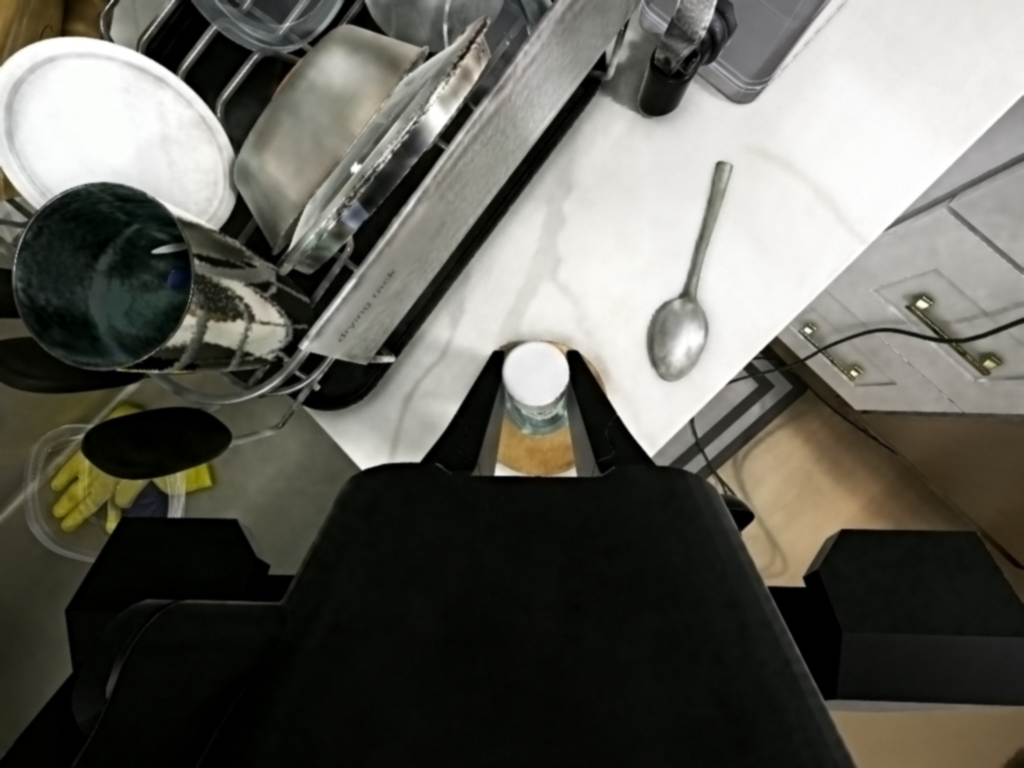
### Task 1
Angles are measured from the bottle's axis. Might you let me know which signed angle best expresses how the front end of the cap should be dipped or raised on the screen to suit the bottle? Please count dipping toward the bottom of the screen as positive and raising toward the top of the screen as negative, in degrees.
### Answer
-7°
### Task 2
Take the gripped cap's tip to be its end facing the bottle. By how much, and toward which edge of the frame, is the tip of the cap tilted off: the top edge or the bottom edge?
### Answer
7° toward the bottom edge
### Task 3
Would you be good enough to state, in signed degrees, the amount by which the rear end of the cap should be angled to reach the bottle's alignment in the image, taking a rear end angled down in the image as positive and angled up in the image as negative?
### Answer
+7°
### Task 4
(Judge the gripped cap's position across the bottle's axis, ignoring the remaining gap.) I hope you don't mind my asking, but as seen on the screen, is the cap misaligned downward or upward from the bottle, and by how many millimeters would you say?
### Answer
Upward, 4.9 mm
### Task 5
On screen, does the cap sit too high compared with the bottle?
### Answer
Yes
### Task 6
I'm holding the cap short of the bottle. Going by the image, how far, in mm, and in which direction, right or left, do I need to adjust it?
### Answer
1.1 mm, right
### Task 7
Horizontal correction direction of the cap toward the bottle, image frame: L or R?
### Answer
R
